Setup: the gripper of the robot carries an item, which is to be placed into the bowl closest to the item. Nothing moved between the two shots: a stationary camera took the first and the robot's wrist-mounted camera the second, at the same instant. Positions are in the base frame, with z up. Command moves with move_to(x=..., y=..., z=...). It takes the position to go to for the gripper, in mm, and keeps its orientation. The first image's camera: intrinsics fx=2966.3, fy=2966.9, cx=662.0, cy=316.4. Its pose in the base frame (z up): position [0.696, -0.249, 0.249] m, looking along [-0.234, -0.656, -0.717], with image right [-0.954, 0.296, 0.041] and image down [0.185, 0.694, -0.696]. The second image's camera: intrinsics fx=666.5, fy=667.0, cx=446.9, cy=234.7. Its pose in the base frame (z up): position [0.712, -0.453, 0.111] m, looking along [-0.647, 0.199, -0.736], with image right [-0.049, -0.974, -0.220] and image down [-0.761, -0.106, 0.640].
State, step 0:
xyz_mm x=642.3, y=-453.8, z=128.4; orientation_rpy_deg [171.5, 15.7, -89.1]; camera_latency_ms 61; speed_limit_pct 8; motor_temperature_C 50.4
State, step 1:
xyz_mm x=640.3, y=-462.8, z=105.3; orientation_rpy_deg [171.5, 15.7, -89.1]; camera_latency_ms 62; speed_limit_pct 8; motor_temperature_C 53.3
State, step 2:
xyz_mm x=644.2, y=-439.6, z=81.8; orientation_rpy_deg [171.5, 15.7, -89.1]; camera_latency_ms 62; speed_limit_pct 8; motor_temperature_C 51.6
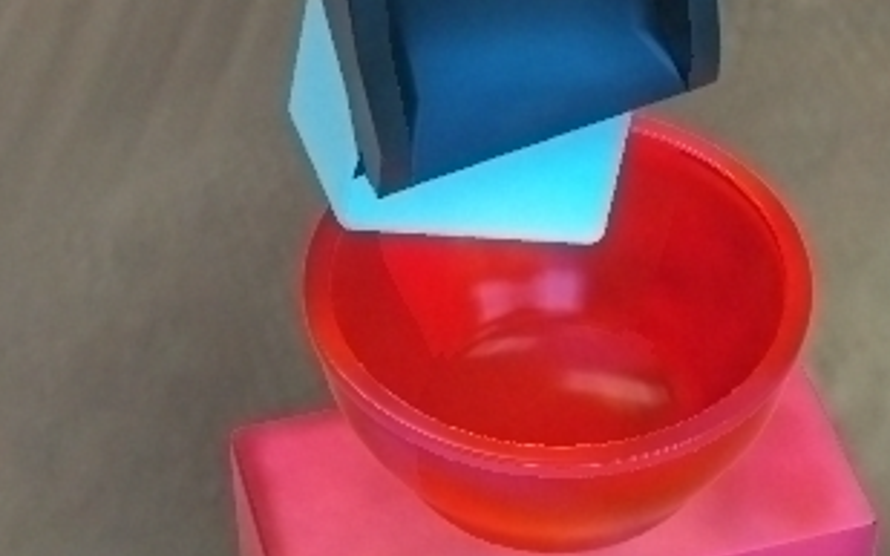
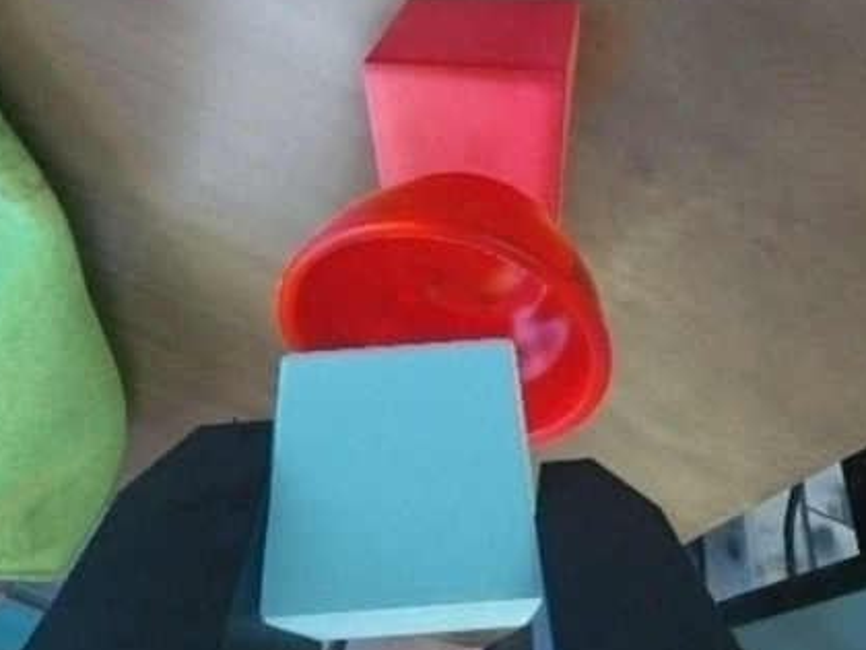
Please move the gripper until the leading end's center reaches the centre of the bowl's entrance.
move_to(x=633.3, y=-439.0, z=68.0)

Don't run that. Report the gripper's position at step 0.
x=642.3, y=-453.8, z=128.4
